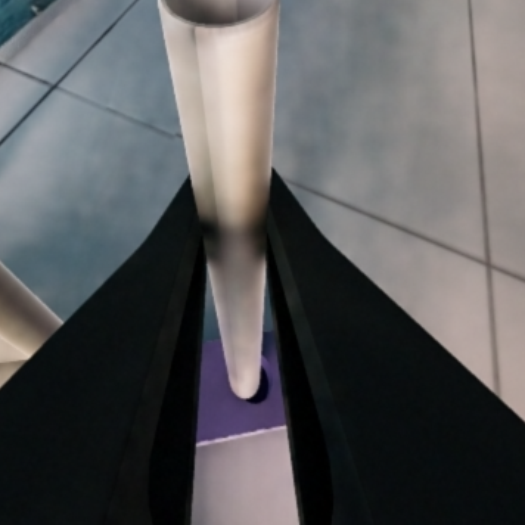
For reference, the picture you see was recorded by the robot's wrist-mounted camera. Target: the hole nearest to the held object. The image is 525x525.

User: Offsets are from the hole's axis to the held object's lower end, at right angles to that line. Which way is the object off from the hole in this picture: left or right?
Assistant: left

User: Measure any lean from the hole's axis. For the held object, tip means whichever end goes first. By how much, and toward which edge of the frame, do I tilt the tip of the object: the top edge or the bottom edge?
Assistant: 3° toward the top edge

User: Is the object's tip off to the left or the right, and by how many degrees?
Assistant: The right, 3°
